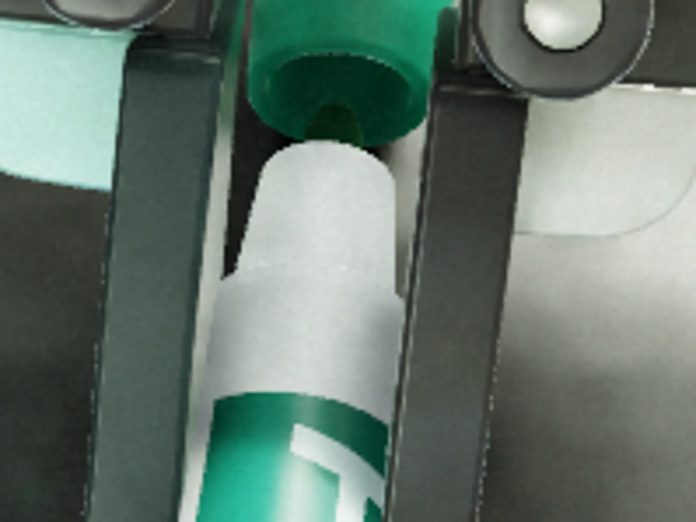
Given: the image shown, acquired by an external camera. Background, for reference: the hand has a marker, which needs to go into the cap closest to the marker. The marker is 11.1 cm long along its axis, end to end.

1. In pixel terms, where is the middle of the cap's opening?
(338, 98)
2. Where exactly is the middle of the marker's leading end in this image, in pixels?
(337, 113)
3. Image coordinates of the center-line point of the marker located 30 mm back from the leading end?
(297, 423)
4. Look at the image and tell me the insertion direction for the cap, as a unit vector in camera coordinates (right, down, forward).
[0.10, -0.80, 0.59]
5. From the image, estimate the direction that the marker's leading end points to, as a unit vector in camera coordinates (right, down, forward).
[0.08, -0.75, 0.66]
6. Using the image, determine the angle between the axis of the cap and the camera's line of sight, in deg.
57 degrees
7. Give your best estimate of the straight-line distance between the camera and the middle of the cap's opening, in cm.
18.2 cm
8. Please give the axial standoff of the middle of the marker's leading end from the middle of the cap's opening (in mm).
0.5 mm
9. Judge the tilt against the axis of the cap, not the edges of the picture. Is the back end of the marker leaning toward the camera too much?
Yes
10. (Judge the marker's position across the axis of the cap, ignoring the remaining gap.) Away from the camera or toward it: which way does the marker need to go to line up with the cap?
toward
